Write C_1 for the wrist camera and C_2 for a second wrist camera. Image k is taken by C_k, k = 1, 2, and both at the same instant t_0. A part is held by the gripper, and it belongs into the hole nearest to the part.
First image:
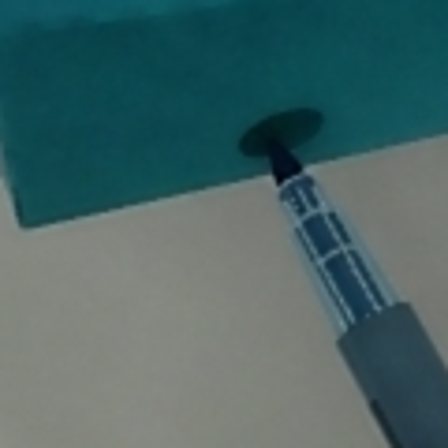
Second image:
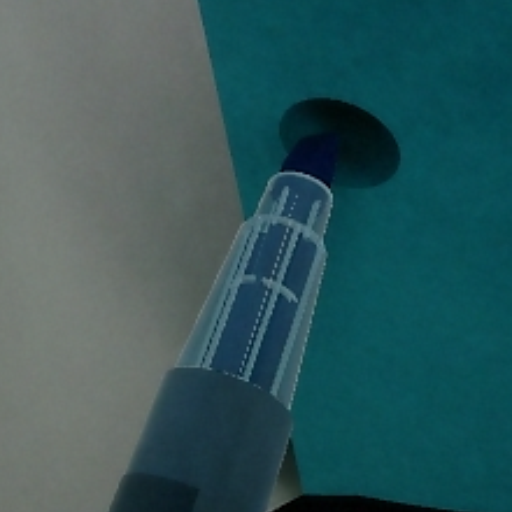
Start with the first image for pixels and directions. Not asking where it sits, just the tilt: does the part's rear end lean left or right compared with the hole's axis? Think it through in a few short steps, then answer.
Leading end at (271, 144)
30 mm back along its center line: (384, 344)
If it were straight, that would be at (357, 357)
The difference has a component of 30.2 px right
At about 7.98 px/mm, that's 30.2 / 7.98 = 3.8 mm
Its rear end leans asin(3.8 / 30) = 7° that way, so its leading end points left
=> Right
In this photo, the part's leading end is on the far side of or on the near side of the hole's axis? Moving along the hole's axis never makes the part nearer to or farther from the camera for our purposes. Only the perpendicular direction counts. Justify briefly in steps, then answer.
The first image: leading end at (271, 144), hole at (281, 134)
The second image: leading end at (320, 135), hole at (338, 144)
Let g be the gap along the axis, d the offset away from the first image's camera, and s the offset to the right in the first image
s ≈ -1.7 mm
In the first image it looks 0.7 mm out along the axis: 0.91 g + 0.41 d = 0.7
In the second image it looks -1.8 mm across the axis (right is positive): -0.74 d + 0.67 s = -1.8
Solving: g = 0.4 mm, d = 0.9 mm
=> Far side
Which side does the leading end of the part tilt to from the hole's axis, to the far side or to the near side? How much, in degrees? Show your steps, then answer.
If it were straight, the part would be seen about 66° from end-on
It's seen about 67° from end-on
Its rear end leans 67 - 66 = 1° to the far side, so its leading end points to the near side
=> 1° to the near side
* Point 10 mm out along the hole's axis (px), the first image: (309, 204)
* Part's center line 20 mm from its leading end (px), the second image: (254, 324)
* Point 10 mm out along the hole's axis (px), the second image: (302, 225)
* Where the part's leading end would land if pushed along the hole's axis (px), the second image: (322, 132)
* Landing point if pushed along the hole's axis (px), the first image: (270, 141)
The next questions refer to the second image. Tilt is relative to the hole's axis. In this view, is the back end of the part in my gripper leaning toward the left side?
No
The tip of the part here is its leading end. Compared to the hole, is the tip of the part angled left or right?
Left.
